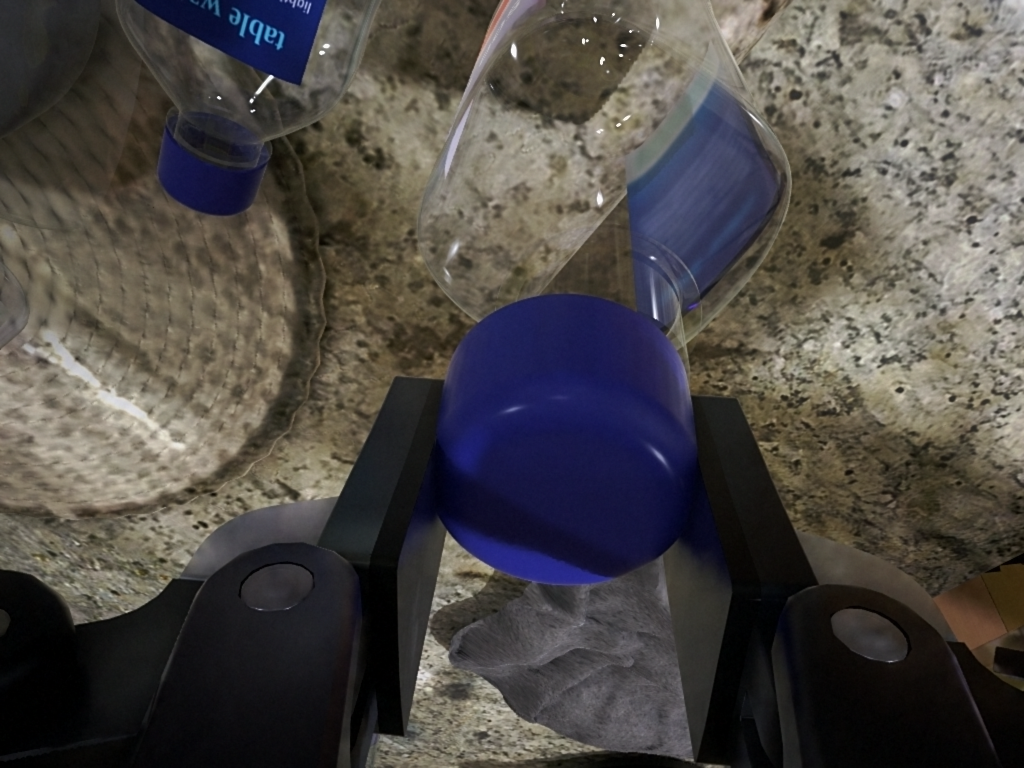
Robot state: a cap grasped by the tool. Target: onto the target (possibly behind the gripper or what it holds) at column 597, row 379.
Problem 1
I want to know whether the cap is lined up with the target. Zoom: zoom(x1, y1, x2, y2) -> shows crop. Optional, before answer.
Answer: zoom(350, 180, 780, 610)
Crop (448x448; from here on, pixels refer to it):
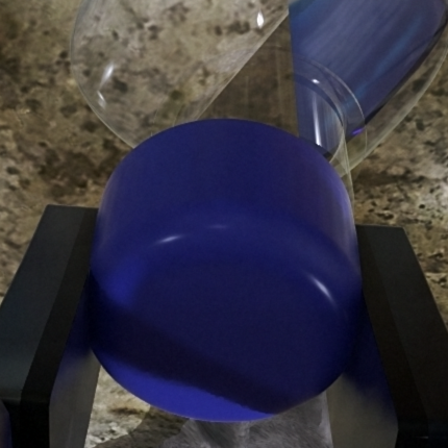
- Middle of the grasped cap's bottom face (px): [224, 227]

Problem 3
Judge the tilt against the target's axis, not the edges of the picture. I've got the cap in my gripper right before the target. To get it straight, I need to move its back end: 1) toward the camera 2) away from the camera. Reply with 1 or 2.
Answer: 2

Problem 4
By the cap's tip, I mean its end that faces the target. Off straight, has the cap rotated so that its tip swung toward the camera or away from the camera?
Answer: Away from the camera
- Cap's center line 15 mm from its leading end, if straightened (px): [220, 316]

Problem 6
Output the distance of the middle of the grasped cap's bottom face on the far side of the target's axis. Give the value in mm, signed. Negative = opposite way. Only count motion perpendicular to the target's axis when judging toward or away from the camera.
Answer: -3.2
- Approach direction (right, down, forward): [0.08, -0.64, 0.76]
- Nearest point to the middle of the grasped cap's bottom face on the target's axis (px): [257, 247]
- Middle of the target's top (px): [257, 208]
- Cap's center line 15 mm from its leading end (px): [221, 310]
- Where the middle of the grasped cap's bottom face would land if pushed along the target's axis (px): [225, 188]
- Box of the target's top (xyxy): [163, 129, 353, 275]
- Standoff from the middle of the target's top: 7.8 mm
